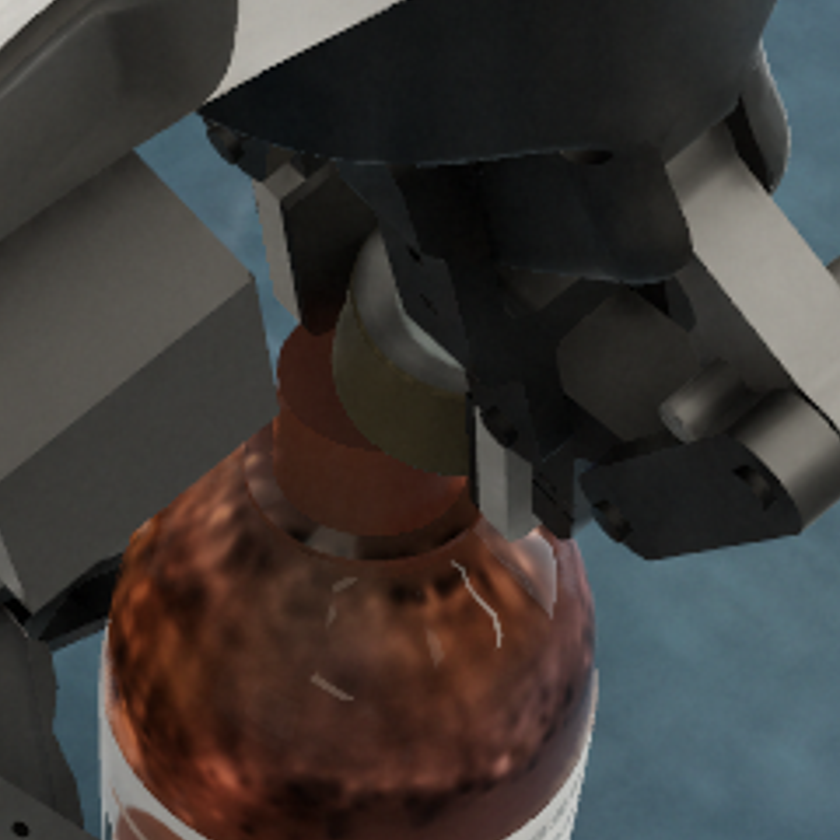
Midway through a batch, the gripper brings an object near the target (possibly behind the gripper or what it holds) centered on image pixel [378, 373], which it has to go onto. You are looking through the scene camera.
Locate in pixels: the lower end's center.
(457, 368)

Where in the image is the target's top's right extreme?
(480, 383)

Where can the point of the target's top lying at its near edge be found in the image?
(369, 451)

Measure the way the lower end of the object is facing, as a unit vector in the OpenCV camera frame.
[-0.09, 0.48, 0.87]

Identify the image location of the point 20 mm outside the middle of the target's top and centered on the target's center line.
(388, 262)

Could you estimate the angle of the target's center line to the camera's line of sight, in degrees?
41 degrees

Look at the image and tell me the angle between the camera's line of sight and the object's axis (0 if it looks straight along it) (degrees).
32 degrees

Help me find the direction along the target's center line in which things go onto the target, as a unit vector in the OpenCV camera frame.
[-0.05, 0.62, 0.78]

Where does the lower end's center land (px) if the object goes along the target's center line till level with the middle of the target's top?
(454, 390)

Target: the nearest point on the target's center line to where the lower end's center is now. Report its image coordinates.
(380, 350)

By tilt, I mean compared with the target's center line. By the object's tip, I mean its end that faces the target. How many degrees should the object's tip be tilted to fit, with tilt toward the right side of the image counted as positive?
3°

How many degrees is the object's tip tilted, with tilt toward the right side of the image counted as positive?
-3°

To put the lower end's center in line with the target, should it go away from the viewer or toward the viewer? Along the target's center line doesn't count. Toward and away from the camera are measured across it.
away

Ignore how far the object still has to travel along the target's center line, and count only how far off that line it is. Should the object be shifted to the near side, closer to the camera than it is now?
No

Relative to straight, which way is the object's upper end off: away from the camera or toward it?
Its upper end is off toward the camera.

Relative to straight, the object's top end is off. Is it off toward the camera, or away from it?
toward
